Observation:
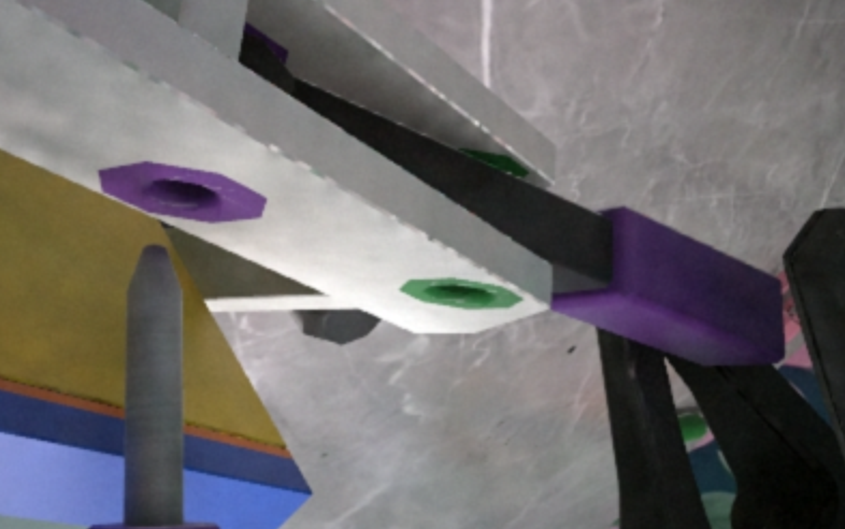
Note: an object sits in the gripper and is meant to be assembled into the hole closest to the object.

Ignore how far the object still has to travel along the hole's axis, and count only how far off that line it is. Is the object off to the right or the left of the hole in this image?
The left

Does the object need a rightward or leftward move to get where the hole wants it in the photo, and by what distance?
Rightward, 1.9 mm

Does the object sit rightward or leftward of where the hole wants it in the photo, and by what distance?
Leftward, 1.9 mm

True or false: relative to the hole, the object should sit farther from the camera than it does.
False

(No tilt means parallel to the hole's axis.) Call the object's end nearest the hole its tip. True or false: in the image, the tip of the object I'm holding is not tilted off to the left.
False
